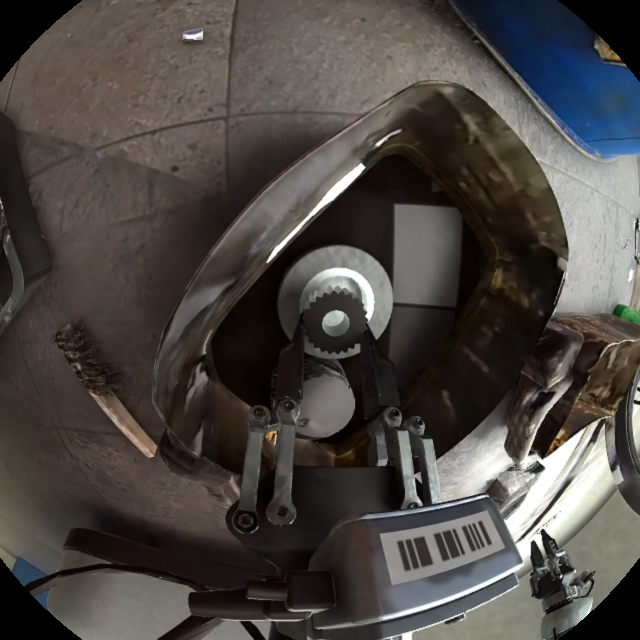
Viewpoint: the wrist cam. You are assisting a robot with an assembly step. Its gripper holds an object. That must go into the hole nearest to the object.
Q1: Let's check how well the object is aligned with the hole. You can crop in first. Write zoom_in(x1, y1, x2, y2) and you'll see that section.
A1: zoom_in(250, 230, 390, 370)
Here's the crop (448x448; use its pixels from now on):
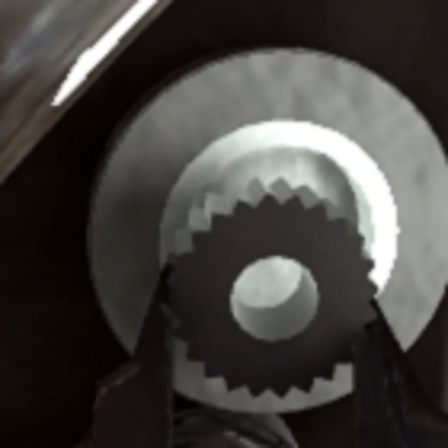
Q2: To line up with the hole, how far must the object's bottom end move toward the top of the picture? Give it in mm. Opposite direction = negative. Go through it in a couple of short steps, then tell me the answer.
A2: Leading end at (263, 270), hole at (281, 242)
Gap along the axis ≈ 15.9 mm
Pushed straight in, it lands at (249, 248)
Its miss has a component of 5.5 px toward the bottom of the picture
Scale that way ≈ 4.35 px/mm
Offset = 5.5 / 4.35 = 1.3 mm
So: 1.3
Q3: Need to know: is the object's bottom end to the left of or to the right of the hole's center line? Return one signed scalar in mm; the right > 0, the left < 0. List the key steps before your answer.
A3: Leading end at (263, 270), hole at (281, 242)
Gap along the axis ≈ 15.9 mm
Pushed straight in, it lands at (249, 248)
Its miss has a component of 31.7 px to the left
Scale that way ≈ 4.45 px/mm
Offset = 31.7 / 4.45 = 7.1 mm
So: -7.1
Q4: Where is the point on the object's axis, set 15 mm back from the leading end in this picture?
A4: (271, 291)
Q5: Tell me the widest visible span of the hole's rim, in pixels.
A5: 196
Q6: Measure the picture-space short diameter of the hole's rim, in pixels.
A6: 183
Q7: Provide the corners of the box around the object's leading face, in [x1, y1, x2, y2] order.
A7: [166, 175, 358, 361]
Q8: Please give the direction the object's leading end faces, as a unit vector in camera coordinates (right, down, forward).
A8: [-0.06, -0.27, 0.96]
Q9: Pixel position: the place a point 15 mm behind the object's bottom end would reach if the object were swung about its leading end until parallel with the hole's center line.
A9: (278, 295)
